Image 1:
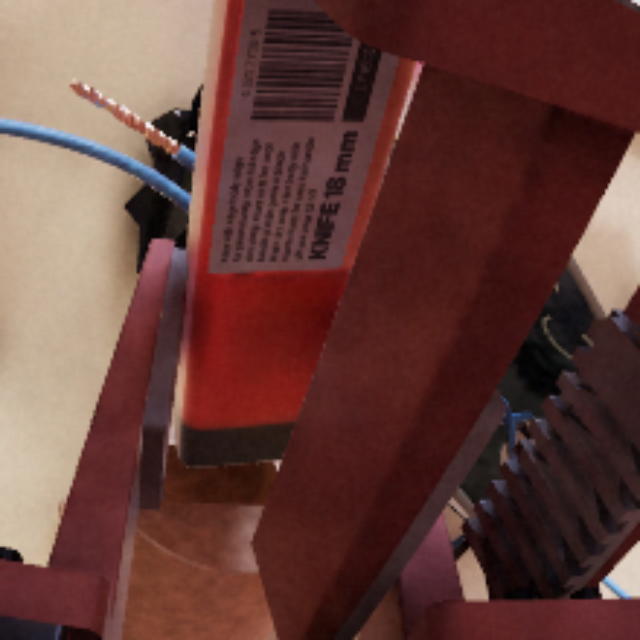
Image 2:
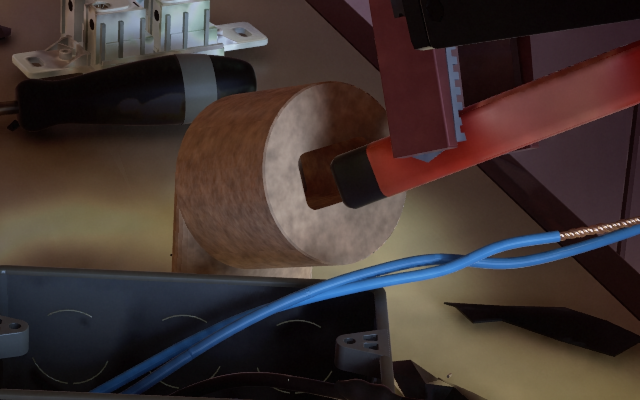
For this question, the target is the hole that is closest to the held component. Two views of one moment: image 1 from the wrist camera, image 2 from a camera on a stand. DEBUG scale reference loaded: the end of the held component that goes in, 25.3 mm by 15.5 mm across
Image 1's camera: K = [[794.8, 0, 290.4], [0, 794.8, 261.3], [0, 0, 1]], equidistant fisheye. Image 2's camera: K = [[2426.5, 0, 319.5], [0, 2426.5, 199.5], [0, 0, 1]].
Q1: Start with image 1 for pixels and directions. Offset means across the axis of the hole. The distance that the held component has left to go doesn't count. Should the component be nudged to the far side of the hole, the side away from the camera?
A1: No

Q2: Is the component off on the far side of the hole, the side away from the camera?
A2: Yes

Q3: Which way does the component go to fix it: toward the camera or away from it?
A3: Toward the camera, 1.6 mm.

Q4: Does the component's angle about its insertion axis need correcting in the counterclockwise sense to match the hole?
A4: No.

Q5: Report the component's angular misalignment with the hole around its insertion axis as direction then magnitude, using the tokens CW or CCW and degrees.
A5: CCW 2

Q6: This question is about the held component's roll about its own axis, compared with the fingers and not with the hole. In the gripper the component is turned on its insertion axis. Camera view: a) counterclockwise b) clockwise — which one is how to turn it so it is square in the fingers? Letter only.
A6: b

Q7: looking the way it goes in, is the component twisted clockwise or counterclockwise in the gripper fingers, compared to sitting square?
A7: counterclockwise

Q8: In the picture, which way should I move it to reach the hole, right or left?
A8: right

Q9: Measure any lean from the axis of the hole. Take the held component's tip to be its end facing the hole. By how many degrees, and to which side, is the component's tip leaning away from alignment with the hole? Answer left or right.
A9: 6 degrees, right

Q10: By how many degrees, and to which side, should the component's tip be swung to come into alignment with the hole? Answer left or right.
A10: 6 degrees, left

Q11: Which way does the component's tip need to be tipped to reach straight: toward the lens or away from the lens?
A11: Toward the lens, by 15°.
